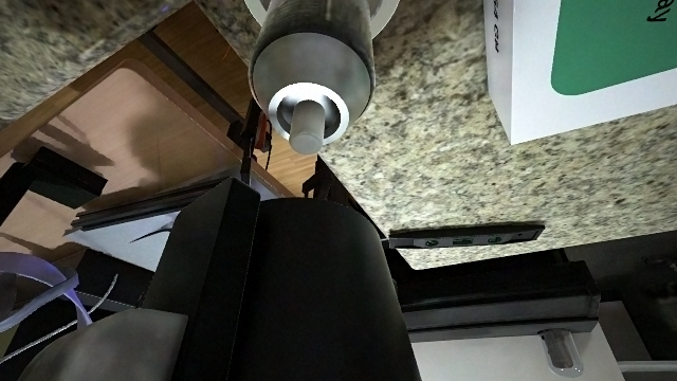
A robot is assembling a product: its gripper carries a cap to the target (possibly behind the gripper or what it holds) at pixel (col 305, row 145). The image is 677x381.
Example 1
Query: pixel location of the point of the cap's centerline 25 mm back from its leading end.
(295, 354)
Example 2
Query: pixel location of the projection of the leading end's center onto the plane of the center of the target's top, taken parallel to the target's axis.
(304, 156)
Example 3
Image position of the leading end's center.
(292, 261)
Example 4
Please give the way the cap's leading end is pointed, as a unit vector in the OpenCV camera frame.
[-0.14, -0.68, 0.72]
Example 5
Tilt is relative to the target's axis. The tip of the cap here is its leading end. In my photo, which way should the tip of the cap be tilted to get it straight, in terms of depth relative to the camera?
Toward the camera
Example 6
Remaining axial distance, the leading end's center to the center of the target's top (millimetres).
40 mm
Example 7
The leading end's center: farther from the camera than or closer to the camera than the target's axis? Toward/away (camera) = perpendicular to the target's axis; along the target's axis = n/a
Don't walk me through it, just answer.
farther
